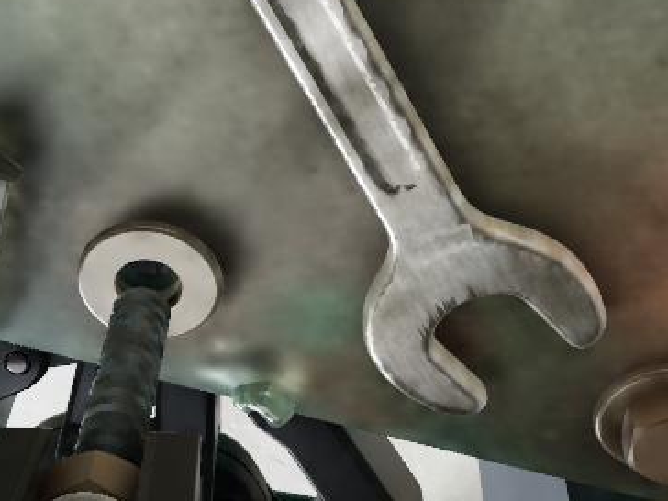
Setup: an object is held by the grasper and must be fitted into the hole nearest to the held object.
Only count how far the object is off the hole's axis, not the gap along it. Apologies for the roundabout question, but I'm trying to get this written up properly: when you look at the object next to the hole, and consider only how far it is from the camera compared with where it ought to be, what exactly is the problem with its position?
It's too close to the camera
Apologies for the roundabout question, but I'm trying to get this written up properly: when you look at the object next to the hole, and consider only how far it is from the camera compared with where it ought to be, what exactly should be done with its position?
Move it farther from the camera
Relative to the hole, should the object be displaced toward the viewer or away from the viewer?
Away from the viewer
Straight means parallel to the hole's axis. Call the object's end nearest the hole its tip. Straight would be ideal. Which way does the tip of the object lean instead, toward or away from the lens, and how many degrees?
Away from the lens, 5°
